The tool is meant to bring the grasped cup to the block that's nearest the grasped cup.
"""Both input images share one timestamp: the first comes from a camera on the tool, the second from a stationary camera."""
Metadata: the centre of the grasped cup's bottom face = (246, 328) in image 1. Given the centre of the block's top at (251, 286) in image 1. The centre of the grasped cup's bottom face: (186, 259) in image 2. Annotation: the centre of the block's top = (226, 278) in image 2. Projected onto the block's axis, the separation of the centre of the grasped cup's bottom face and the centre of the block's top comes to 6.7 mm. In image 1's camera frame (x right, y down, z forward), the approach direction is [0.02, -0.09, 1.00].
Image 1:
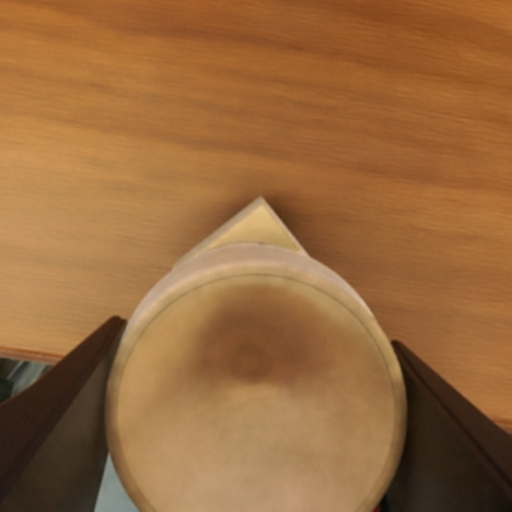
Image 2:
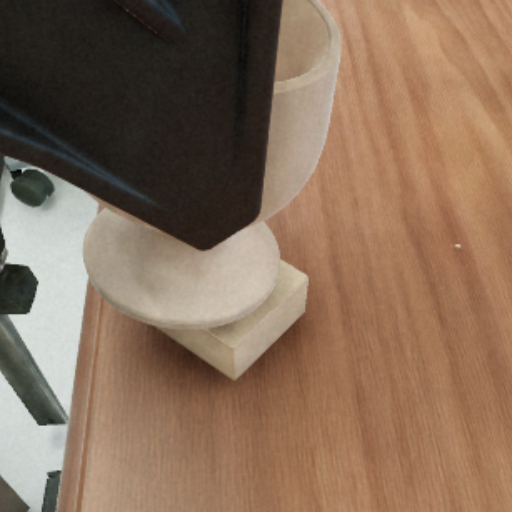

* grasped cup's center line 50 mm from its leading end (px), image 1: (254, 400)
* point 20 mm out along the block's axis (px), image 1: (253, 310)
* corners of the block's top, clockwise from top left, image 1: (166, 276), (262, 202), (336, 295), (241, 368)
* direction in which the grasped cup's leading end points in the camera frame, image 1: [0.00, 0.00, 1.00]
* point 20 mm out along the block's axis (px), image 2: (223, 217)
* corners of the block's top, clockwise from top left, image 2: (134, 281), (220, 219), (311, 276), (233, 348)
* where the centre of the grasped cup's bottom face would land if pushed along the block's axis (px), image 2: (189, 278)
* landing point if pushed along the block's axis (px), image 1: (246, 320)
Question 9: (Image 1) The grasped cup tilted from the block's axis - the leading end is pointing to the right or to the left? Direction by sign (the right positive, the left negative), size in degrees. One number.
-1.3
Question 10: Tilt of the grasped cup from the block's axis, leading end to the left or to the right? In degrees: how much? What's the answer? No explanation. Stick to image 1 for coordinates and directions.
left, 1.3 degrees
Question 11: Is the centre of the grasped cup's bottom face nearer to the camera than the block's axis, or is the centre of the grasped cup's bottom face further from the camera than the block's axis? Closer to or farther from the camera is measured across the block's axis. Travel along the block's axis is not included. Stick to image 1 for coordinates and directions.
further
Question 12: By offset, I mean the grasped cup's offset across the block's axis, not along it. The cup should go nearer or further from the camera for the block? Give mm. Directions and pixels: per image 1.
Nearer, 8.3 mm.
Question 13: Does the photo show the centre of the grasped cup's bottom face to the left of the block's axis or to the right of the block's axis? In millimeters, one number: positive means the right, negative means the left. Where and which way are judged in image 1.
-1.7
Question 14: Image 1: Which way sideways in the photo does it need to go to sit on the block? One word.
right
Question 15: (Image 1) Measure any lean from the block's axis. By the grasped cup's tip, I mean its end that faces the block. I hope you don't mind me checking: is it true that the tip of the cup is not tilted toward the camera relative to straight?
Yes
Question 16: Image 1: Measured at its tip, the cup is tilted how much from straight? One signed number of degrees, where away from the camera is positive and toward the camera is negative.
+5.1°
